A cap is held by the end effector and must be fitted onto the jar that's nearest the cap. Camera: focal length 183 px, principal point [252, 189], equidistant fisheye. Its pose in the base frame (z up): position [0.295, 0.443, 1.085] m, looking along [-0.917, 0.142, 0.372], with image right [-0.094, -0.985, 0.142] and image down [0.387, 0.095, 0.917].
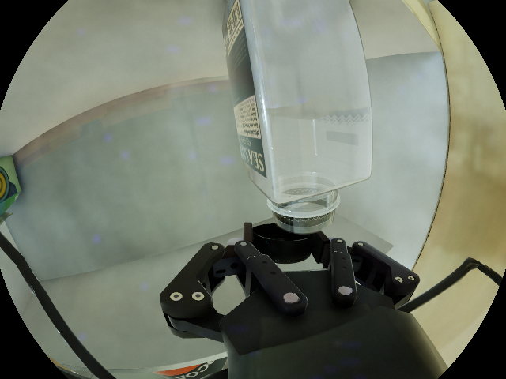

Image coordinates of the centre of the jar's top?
[303, 215]
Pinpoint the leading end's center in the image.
[282, 230]
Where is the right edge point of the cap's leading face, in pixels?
[313, 232]
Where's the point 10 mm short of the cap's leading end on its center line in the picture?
[281, 241]
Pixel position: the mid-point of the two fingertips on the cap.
[279, 231]
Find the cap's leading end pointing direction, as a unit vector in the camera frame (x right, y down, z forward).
[0.05, -1.00, -0.06]
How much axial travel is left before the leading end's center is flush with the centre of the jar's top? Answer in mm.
17.8 mm
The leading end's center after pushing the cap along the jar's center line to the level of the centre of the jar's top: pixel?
[280, 213]
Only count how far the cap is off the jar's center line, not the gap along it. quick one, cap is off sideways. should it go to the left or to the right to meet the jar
to the right
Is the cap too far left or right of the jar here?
left
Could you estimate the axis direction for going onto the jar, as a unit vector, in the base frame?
[0.00, 0.00, -1.00]
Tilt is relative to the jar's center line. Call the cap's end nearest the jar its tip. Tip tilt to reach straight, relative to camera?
20° toward the camera.
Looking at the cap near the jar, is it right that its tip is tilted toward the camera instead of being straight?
No
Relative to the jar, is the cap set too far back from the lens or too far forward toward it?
Too far back from the lens, 5.8 mm.
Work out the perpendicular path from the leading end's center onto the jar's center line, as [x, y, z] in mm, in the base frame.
[7.1, -18.2, 0.0]
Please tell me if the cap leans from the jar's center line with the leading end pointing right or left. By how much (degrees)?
7° right
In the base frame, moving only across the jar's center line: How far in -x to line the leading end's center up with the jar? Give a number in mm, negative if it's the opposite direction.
-7.1
